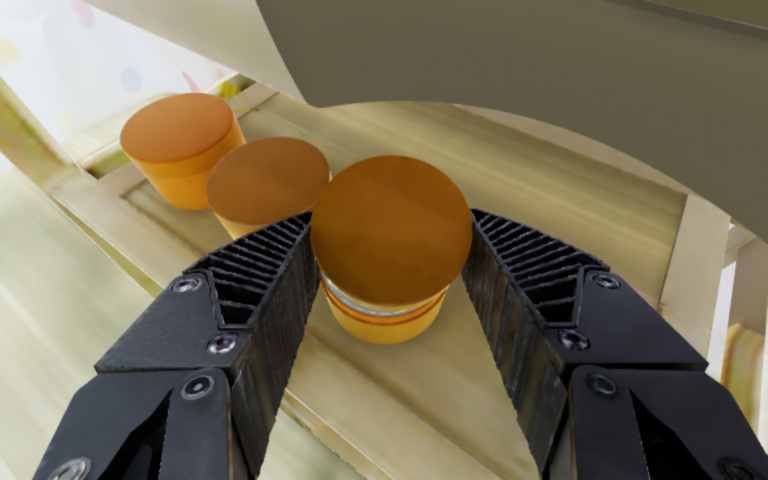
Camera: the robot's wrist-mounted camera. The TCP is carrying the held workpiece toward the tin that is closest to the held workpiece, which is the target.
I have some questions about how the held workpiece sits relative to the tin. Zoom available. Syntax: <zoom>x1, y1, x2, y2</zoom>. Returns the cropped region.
<zoom>270, 160, 520, 410</zoom>
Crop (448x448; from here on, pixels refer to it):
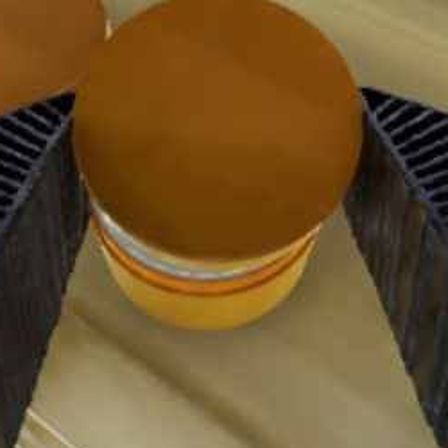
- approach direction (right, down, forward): [0.01, 0.56, 0.83]
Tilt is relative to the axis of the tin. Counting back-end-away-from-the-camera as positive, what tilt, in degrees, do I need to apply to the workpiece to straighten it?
15 degrees
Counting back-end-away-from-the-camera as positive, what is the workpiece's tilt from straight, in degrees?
-15 degrees
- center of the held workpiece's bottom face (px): (216, 136)
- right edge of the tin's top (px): (326, 167)
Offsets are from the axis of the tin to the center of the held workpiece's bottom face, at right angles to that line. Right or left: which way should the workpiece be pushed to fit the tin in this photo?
It should be pushed to the left.
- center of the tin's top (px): (206, 166)
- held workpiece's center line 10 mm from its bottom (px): (216, 117)
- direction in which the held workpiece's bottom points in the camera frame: [0.02, 0.33, 0.94]
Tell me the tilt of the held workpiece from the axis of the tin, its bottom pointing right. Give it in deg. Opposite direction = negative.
1
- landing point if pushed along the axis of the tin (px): (216, 166)
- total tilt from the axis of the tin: 15°
